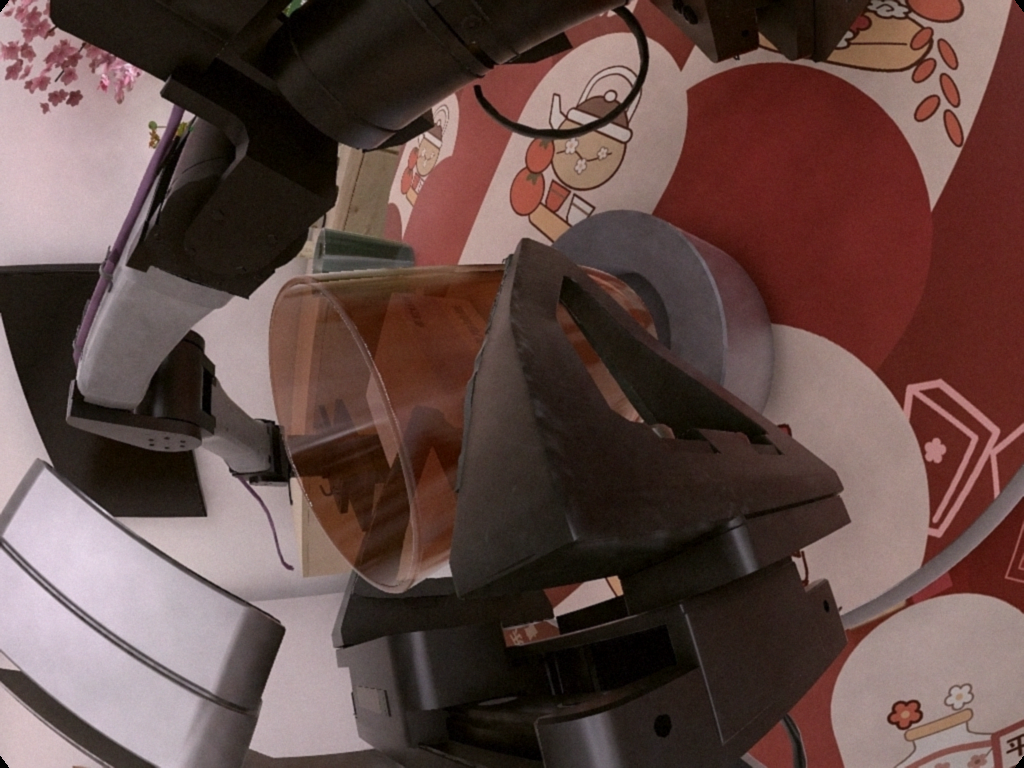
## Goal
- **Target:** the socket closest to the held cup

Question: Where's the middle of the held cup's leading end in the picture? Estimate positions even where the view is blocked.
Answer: (575, 357)
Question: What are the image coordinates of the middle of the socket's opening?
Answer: (594, 352)
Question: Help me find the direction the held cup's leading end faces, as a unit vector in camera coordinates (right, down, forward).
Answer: [0.68, -0.24, 0.70]
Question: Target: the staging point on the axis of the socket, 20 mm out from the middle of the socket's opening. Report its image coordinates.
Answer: (553, 348)
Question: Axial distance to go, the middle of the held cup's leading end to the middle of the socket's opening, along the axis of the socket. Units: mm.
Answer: 12.9 mm
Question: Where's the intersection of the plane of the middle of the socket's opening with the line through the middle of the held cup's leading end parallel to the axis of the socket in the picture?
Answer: (601, 359)
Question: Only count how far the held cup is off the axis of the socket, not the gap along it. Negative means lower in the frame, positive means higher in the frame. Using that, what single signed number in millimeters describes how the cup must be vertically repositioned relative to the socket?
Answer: +2.3 mm
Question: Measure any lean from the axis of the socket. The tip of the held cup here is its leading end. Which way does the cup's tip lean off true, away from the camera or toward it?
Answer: Away
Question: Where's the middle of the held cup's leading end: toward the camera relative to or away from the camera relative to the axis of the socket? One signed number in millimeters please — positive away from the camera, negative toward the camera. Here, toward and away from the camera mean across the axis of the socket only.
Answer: -3.5
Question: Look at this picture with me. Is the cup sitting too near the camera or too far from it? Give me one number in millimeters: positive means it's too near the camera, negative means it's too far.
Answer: +3.5 mm
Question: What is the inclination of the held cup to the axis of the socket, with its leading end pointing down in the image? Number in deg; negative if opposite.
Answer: -13
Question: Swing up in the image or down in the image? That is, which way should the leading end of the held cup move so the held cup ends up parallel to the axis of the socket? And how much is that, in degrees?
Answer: 13° down
